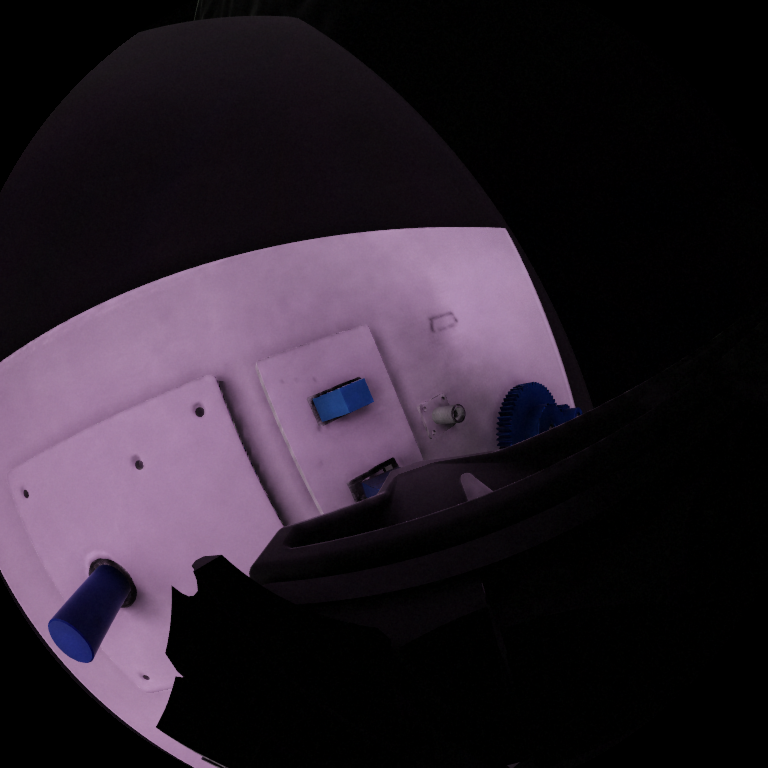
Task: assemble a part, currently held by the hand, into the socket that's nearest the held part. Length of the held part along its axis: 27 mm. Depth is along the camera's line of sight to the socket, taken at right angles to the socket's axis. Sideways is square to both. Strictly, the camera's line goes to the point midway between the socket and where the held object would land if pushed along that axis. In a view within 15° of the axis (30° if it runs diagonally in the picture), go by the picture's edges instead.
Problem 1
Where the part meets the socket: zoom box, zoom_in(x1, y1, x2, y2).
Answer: zoom_in(320, 440, 420, 540)
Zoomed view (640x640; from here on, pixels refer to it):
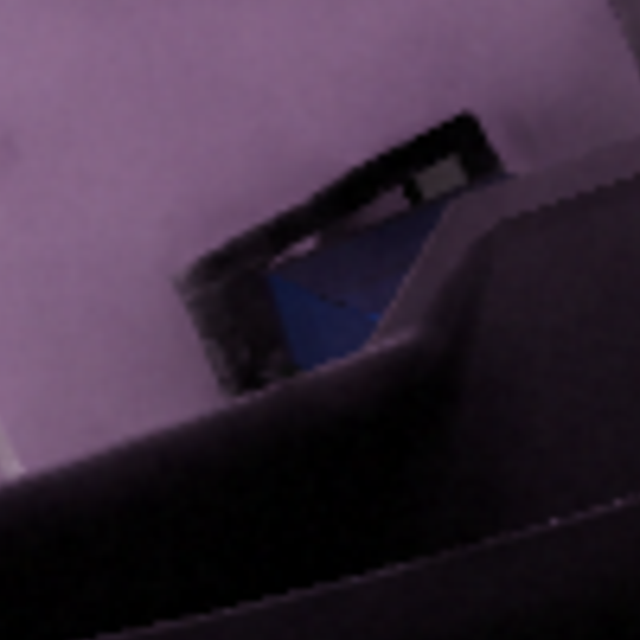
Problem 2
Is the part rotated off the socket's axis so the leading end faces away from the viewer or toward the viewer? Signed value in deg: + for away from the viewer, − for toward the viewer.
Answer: -2
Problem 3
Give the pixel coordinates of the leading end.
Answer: [398, 285]
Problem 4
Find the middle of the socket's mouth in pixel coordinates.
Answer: [372, 286]
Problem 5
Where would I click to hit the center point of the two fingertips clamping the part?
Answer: [600, 279]
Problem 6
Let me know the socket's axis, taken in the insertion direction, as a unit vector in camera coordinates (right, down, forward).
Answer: [-0.46, 0.15, 0.88]
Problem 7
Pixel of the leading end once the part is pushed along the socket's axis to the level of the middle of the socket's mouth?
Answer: [377, 278]
